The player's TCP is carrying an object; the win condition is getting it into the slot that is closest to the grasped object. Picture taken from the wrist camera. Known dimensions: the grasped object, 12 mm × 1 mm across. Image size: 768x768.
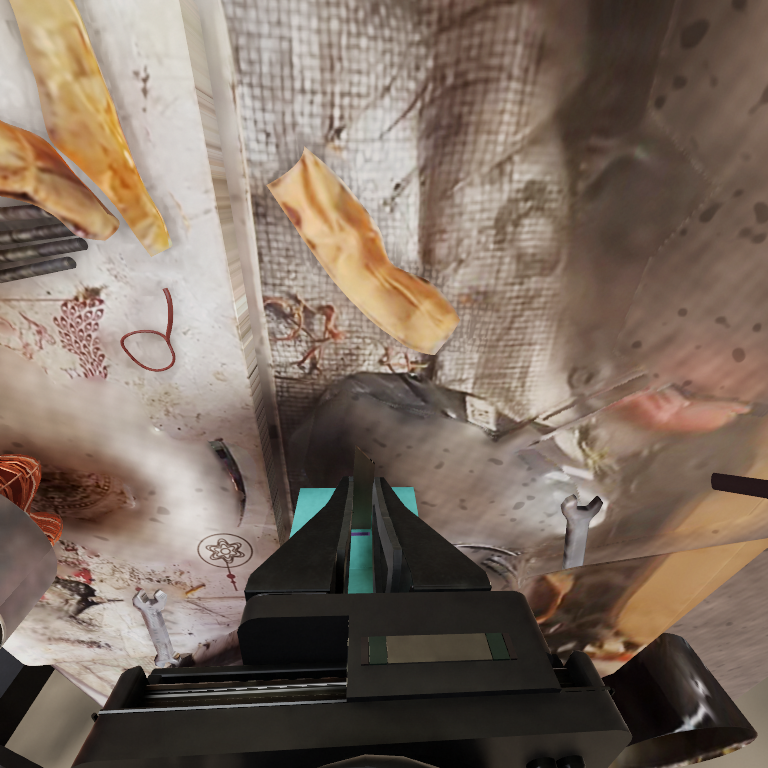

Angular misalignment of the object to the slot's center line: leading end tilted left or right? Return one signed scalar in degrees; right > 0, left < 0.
-1
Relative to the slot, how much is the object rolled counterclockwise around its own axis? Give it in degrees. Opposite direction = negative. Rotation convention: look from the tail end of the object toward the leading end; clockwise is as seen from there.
0
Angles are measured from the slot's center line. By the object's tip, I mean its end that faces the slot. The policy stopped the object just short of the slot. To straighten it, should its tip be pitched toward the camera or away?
Its tip should be pitched toward the camera.
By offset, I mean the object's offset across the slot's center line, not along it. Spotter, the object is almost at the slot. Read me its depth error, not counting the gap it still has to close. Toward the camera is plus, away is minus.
-3 mm
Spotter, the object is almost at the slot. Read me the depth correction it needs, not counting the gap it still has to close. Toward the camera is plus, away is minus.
+3 mm
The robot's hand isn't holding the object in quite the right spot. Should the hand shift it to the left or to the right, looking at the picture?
It should shift it to the left.
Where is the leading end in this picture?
(359, 528)
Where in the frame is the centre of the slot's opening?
(356, 534)
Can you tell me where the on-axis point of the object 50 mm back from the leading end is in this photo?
(362, 468)
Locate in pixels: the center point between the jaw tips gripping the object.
(362, 486)
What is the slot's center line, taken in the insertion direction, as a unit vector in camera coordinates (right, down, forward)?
[-0.04, 0.87, 0.50]
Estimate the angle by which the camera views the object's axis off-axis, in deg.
31°
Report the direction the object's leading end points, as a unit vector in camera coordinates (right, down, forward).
[-0.07, 0.82, 0.57]
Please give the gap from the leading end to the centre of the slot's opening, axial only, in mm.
1 mm
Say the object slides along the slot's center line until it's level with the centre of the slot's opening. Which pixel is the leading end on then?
(359, 529)
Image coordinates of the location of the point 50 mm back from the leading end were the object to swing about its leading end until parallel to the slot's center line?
(360, 461)
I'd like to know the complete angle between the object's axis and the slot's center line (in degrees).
5°
